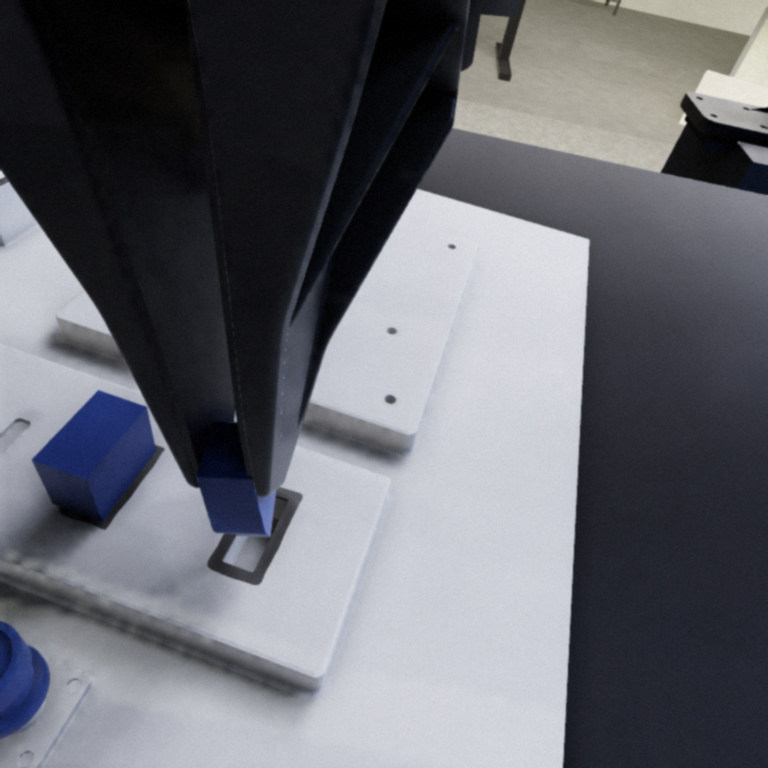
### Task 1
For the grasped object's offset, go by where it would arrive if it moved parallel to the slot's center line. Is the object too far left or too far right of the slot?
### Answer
right

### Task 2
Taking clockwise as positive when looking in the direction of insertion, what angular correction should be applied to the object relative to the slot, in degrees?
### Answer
15.6°

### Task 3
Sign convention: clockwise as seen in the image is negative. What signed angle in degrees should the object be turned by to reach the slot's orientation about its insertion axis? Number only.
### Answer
-15.6

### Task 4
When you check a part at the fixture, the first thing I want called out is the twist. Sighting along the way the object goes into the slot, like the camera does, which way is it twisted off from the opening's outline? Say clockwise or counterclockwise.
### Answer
counterclockwise

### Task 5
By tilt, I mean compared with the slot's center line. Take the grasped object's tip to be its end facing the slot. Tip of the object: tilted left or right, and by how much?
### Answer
Right by 11.6°

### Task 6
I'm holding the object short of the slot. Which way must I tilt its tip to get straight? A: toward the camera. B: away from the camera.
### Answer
A

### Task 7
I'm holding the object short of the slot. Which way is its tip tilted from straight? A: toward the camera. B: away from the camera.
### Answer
B
